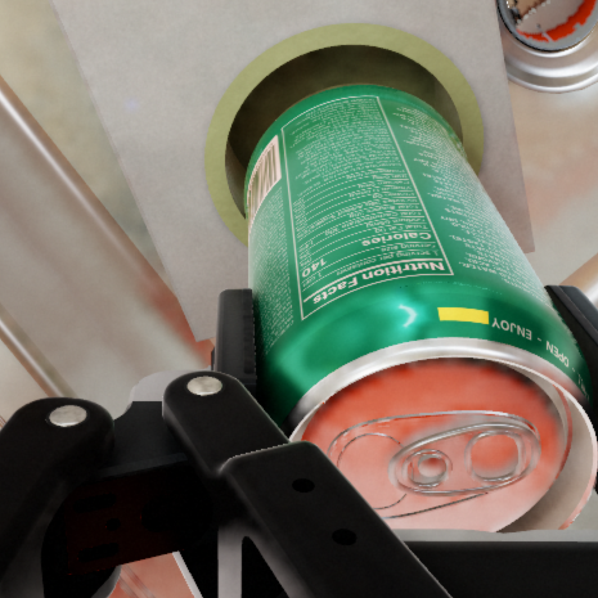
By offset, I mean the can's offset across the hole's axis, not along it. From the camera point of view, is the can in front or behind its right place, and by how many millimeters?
Behind, 4 mm
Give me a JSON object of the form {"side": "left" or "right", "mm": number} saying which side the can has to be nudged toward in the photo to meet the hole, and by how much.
{"side": "left", "mm": 1}
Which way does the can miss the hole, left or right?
right
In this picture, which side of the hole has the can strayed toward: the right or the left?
It has strayed toward the right.
